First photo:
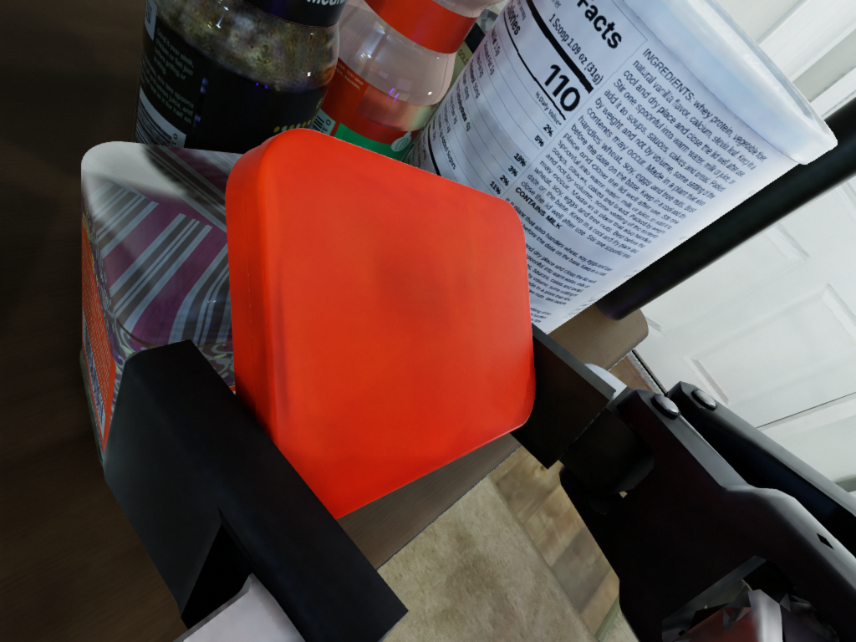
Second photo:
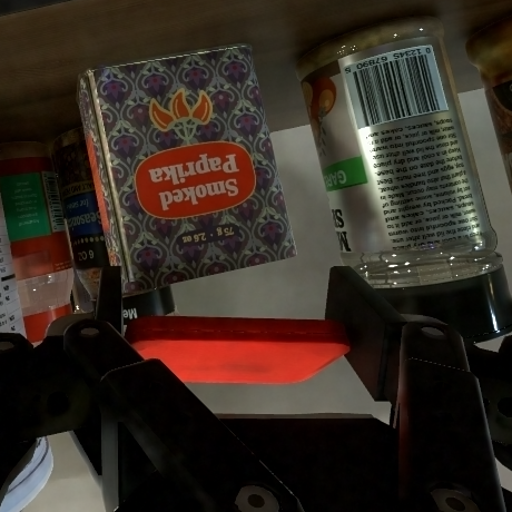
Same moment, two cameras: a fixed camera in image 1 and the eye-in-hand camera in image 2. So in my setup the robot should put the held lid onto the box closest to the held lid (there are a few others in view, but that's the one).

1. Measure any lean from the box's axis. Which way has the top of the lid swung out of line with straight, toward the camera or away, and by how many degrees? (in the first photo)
Toward the camera, 10°
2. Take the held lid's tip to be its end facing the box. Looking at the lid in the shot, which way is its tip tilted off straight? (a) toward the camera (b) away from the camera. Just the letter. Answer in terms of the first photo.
b
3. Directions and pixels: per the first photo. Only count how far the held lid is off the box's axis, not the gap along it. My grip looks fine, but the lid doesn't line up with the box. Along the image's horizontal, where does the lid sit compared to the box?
To the right of it.
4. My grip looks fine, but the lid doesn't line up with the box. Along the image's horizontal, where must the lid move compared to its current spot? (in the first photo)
To the left of it.
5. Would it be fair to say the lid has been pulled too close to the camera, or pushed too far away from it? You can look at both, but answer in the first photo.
pulled
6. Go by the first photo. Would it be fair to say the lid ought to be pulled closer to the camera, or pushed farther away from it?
pushed
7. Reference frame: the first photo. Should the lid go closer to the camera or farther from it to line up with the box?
Farther
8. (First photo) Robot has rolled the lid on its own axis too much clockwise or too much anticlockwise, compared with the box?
clockwise
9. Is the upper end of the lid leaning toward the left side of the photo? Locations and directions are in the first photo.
No
